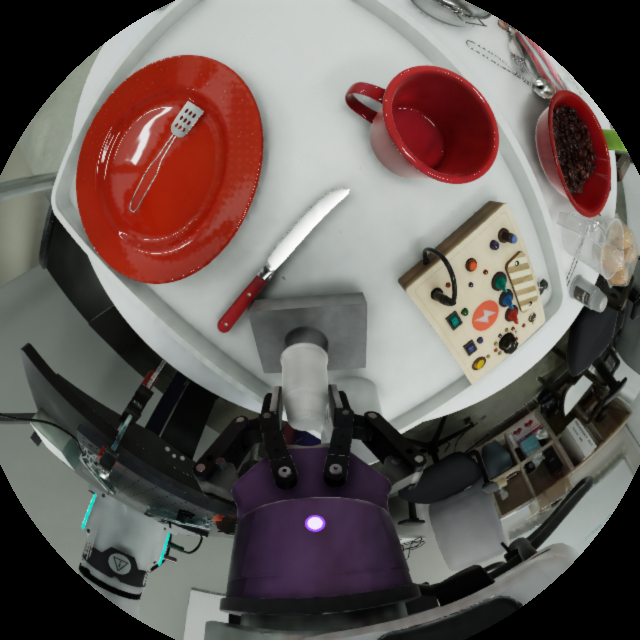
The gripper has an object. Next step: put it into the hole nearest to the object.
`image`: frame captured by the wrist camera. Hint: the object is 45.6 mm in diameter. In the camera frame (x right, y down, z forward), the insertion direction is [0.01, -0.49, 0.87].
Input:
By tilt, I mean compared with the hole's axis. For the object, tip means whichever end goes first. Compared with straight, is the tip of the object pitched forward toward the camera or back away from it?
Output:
The tip is pitched forward toward the camera.
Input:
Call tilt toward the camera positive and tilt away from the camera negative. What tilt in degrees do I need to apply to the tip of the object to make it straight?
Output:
-8.2°
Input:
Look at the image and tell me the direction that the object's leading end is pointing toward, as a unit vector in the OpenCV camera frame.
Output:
[-0.06, -0.62, 0.79]
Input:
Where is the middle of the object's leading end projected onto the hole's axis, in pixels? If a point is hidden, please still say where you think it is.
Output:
[304, 362]
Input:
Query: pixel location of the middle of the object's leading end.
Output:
[304, 359]
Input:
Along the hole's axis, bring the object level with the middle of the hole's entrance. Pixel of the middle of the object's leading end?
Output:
[305, 343]
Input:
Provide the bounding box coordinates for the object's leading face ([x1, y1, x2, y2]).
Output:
[280, 342, 327, 374]
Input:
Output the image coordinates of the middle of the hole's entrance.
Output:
[305, 345]
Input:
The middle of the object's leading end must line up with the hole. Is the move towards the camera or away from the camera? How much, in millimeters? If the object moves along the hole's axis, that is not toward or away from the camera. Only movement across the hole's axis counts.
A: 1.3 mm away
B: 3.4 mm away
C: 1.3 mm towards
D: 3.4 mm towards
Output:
B
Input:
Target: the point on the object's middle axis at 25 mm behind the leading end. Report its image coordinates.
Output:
[304, 380]
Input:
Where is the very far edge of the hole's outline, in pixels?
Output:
[304, 363]
